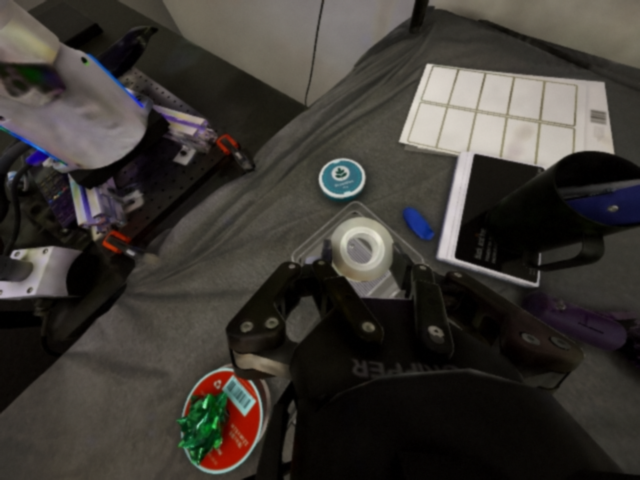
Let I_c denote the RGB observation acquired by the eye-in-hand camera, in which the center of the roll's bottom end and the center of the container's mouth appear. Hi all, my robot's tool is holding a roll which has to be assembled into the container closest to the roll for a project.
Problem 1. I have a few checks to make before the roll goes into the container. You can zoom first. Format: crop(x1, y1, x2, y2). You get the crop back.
crop(220, 150, 490, 420)
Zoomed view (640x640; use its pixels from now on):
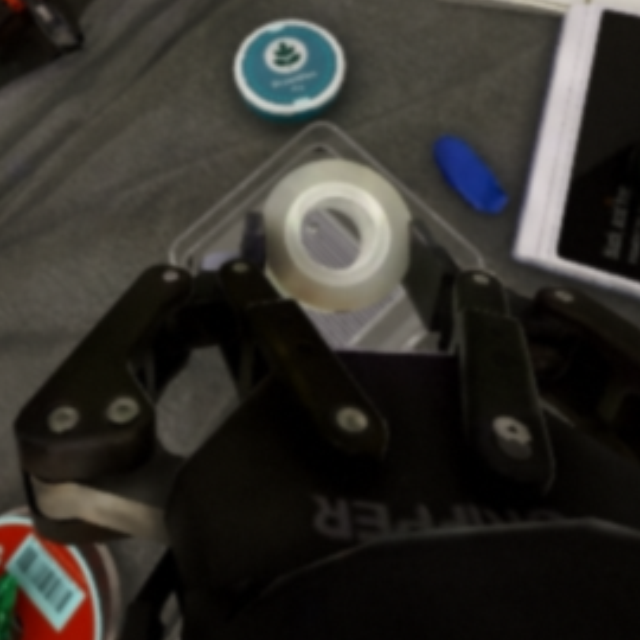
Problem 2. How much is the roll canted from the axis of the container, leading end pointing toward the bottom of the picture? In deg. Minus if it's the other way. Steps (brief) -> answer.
Leading end at (326, 241)
10 mm back along its center line: (331, 236)
If it were straight, that would be at (329, 233)
The difference has a component of 2.7 px toward the bottom of the picture
At about 2.64 px/mm, that's 2.7 / 2.64 = 1.0 mm
Its upper end leans asin(1.0 / 10) = 6° that way, so its leading end points toward the top of the picture
Answer: -6
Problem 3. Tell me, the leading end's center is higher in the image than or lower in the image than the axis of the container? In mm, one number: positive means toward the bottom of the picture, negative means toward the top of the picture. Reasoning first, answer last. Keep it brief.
Leading end at (326, 241), container at (321, 258)
Gap along the axis ≈ 21.7 mm
Pushed straight in, it lands at (322, 254)
Its miss has a component of 4.0 px toward the top of the picture
Scale that way ≈ 2.28 px/mm
Offset = 4.0 / 2.28 = 1.8 mm
Answer: -1.8
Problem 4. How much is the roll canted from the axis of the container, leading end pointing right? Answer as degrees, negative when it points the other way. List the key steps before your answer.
Leading end at (326, 241)
10 mm back along its center line: (331, 236)
If it were straight, that would be at (329, 233)
The difference has a component of 2.5 px right
At about 2.77 px/mm, that's 2.5 / 2.77 = 0.9 mm
Its upper end leans asin(0.9 / 10) = 5° that way, so its leading end points left
Answer: -5
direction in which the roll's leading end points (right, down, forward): [0.01, 0.22, 0.98]
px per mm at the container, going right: 2.4
